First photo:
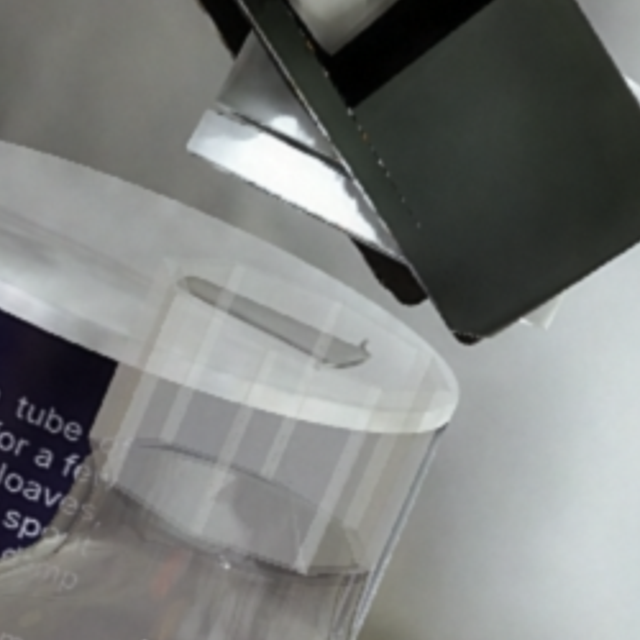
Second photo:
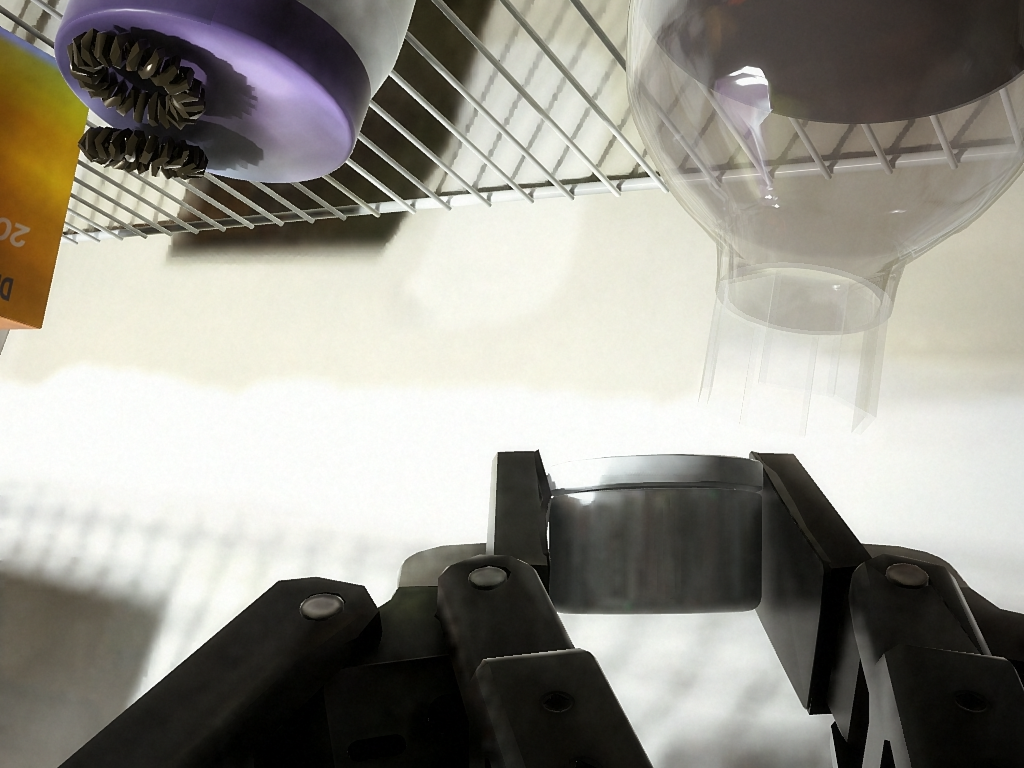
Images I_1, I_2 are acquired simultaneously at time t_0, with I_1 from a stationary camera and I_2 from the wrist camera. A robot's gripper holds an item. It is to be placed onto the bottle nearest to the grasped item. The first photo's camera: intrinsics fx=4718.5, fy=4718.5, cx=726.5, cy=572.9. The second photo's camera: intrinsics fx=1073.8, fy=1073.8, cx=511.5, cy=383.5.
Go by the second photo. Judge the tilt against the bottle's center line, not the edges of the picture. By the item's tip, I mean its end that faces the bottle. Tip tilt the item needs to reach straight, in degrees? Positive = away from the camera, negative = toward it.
+8°
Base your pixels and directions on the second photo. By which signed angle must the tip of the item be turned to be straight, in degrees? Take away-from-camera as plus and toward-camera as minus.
+8°
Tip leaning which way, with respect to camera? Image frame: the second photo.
Toward the camera.
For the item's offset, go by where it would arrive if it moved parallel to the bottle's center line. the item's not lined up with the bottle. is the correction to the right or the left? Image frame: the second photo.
to the right
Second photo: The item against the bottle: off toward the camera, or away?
toward the camera
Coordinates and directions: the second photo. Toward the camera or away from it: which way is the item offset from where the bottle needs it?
Toward
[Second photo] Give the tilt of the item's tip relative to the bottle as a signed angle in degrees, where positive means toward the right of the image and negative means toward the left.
-12°
